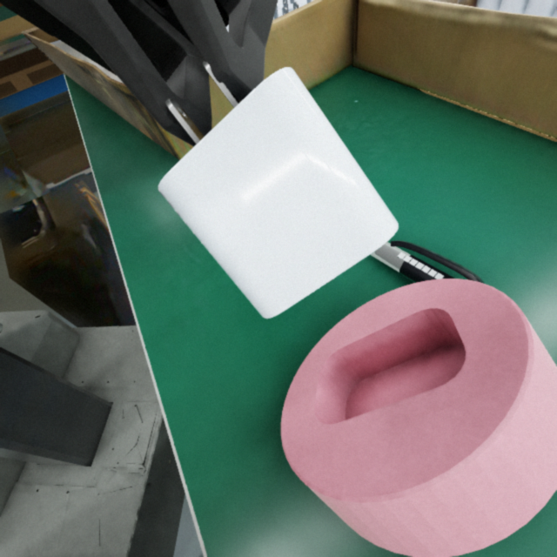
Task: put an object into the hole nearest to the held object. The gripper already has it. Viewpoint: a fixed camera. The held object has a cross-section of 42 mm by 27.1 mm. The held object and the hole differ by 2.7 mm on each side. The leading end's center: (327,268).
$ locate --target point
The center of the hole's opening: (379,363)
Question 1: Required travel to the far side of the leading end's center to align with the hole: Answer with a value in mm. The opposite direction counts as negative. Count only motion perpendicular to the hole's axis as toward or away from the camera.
0.7
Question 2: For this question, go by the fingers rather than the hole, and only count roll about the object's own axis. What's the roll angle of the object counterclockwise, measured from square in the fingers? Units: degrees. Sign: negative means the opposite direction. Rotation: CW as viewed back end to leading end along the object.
9
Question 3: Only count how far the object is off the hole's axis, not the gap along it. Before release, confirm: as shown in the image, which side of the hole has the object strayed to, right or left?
Right
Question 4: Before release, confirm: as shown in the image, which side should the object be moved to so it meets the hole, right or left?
Left
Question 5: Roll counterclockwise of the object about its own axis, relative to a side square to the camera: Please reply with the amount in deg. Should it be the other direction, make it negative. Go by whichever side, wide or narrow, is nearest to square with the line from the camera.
-10
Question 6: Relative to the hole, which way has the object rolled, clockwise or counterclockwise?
counterclockwise
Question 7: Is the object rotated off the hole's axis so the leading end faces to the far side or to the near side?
near side
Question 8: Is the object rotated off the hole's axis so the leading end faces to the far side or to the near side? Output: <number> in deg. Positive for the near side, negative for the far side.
4
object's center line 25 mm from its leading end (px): (271,193)
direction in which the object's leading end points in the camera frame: [0.61, 0.77, 0.17]
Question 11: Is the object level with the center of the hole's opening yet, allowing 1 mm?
no
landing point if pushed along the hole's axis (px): (395,353)
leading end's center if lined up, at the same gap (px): (311,280)
